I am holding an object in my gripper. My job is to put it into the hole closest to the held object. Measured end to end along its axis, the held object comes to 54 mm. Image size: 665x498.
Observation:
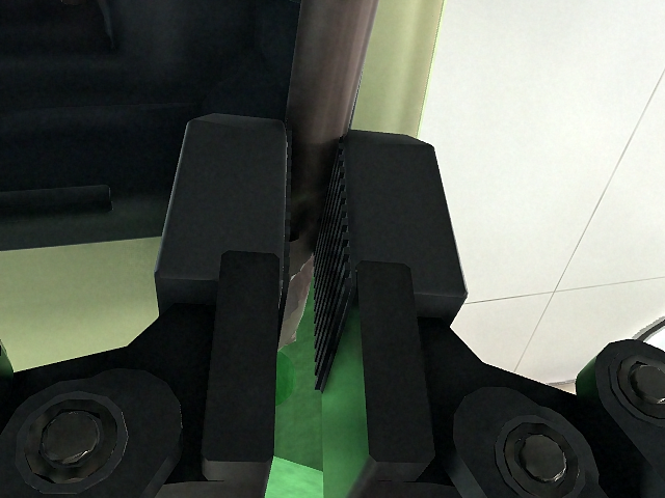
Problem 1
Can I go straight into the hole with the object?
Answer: Not yet. Tilt the object's tail end 4 degrees left and 5 degrees farther from the camera, pivoting on its leading end. Shift the object 2 mm left. Then guide it straight in.
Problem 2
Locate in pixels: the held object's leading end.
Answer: (274, 344)
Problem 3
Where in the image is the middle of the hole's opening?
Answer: (258, 377)
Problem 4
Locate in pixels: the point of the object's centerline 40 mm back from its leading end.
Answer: (319, 105)
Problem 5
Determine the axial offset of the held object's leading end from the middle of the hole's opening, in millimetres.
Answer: 5 mm
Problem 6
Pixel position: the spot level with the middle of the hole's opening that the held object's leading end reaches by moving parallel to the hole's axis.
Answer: (273, 367)
